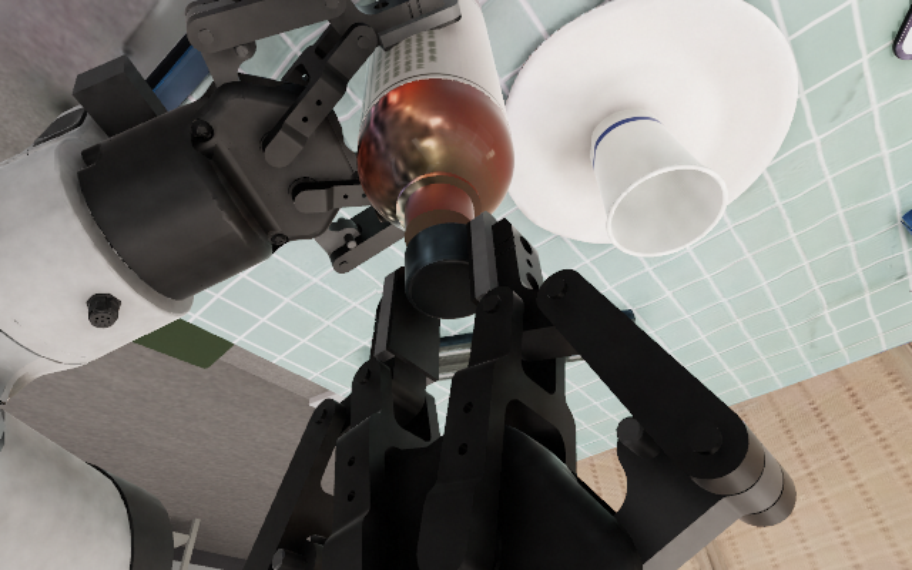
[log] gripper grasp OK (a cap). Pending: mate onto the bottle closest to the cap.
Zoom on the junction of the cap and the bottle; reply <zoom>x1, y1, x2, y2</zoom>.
<zoom>380, 160, 530, 310</zoom>
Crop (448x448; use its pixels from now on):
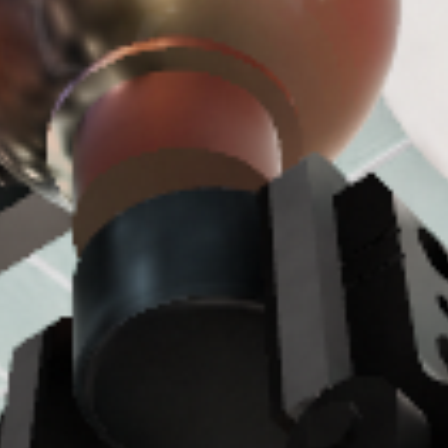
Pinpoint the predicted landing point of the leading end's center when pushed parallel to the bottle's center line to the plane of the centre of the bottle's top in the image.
(203, 248)
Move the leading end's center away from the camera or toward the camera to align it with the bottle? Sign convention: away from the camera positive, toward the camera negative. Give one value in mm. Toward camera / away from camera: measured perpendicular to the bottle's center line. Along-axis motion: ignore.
-3
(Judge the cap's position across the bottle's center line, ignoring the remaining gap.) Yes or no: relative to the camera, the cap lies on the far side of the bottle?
Yes
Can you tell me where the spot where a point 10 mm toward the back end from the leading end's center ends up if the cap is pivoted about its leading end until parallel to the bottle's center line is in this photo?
(210, 350)
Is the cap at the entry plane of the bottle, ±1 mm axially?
no
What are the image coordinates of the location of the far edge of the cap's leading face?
(211, 376)
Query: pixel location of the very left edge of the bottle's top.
(70, 238)
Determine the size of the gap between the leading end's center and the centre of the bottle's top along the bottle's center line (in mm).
6
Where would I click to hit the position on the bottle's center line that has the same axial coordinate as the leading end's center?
(182, 269)
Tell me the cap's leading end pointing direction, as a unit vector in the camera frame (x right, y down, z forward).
[-0.07, -0.74, 0.67]
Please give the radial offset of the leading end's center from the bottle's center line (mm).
4
